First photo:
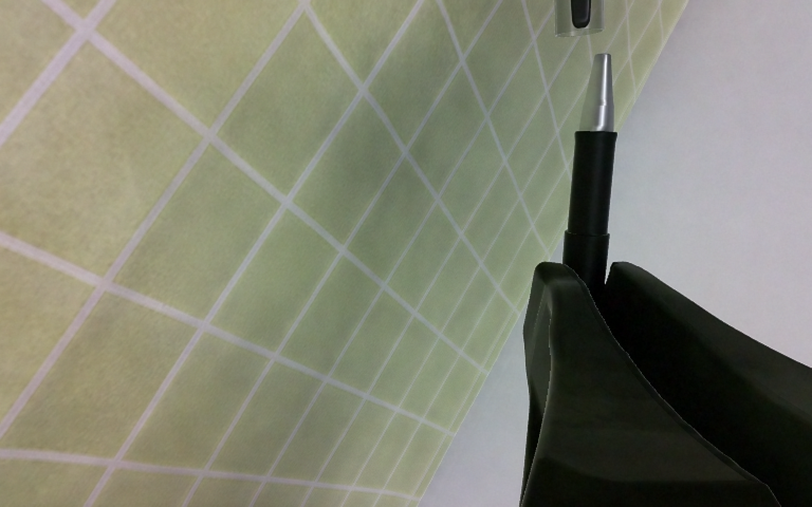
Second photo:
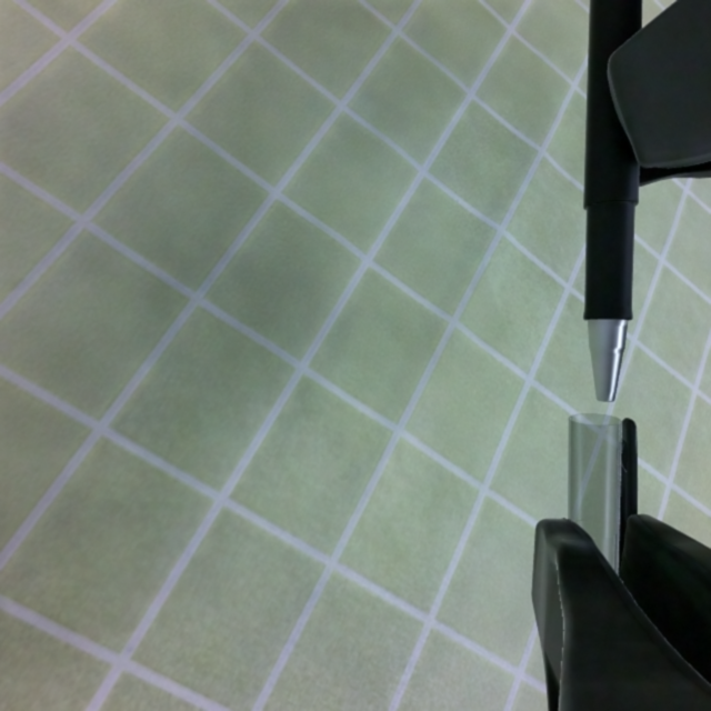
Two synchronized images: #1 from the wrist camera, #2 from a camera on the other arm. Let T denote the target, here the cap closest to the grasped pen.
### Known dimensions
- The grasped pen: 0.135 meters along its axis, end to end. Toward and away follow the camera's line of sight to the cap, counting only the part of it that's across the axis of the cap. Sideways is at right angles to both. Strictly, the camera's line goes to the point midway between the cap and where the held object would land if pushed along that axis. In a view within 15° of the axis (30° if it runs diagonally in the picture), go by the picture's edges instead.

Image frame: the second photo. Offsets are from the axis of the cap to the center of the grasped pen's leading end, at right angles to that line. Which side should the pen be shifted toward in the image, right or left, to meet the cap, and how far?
Left, 1.9 mm
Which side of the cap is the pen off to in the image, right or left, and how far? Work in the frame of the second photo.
Right, 1.9 mm
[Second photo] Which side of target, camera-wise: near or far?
Near.
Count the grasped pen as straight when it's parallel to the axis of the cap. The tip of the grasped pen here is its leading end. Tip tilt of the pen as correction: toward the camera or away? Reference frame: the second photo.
As correction, the tip should be tilted 6.4° away from the camera.
